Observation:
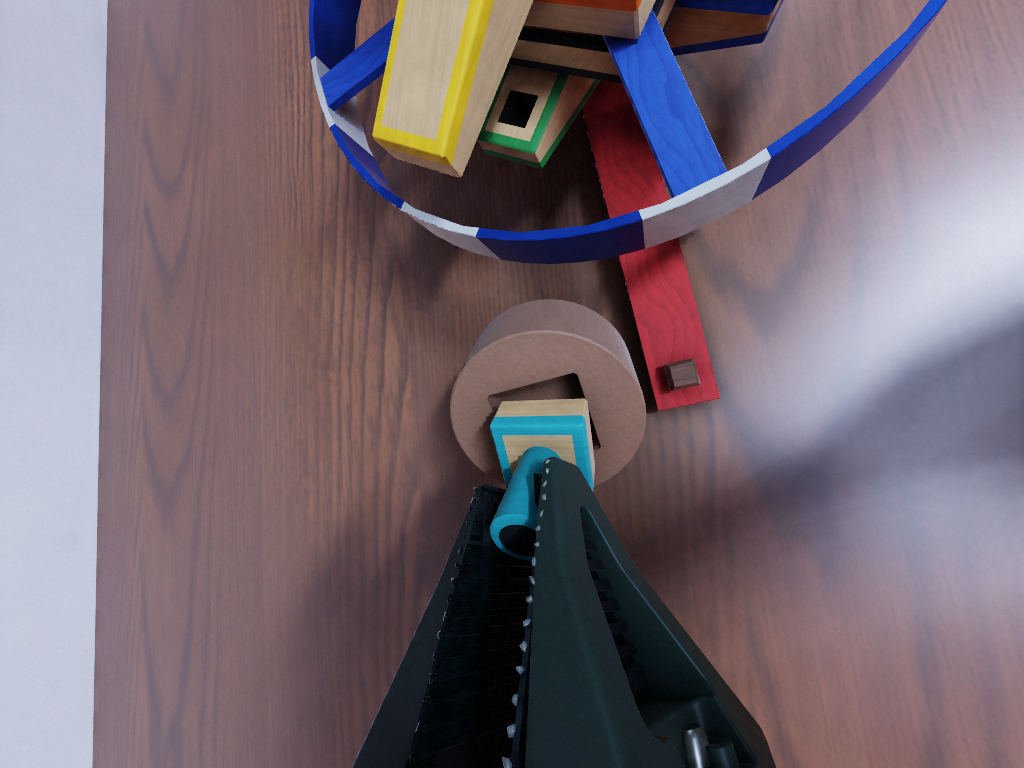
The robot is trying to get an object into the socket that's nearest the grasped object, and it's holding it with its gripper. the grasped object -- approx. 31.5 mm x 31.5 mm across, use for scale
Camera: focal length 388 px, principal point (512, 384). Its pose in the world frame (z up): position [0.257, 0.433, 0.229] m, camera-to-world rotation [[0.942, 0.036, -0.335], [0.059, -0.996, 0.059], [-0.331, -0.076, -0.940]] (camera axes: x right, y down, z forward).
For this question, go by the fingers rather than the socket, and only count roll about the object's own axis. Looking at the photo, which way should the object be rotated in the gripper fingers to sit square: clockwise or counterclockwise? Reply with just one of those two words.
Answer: counterclockwise
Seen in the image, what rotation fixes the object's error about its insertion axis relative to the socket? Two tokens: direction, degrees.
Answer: anticlockwise 10
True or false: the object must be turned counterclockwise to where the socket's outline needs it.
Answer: True
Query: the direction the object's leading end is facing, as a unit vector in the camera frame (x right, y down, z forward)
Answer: [0.24, -0.52, 0.82]
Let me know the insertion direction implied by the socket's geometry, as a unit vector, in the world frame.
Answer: [-0.19, 0.53, -0.82]
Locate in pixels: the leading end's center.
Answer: (549, 433)
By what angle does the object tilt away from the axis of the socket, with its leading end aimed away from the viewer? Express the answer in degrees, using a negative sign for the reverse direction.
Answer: -4
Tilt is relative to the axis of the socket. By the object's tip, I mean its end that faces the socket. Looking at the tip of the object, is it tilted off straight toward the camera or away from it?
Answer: Toward
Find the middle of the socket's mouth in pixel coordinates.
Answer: (544, 422)
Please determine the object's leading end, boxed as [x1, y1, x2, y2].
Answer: [500, 396, 595, 466]
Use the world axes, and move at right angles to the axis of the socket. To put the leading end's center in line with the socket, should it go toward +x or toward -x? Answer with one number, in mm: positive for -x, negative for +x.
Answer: 2
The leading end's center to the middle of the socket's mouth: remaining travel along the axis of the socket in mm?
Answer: 5 mm
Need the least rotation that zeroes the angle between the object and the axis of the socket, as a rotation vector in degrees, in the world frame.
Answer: [-3, 6, 4]
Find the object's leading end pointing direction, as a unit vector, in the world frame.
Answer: [-0.07, 0.58, -0.81]
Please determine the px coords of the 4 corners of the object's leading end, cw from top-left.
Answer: (500, 399), (587, 396), (595, 466), (516, 464)
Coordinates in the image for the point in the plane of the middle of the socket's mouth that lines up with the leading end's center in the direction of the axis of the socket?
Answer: (549, 425)
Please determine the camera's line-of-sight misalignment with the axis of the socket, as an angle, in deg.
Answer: 34
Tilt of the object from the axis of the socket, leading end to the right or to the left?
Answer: right
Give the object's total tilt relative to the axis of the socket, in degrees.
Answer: 7
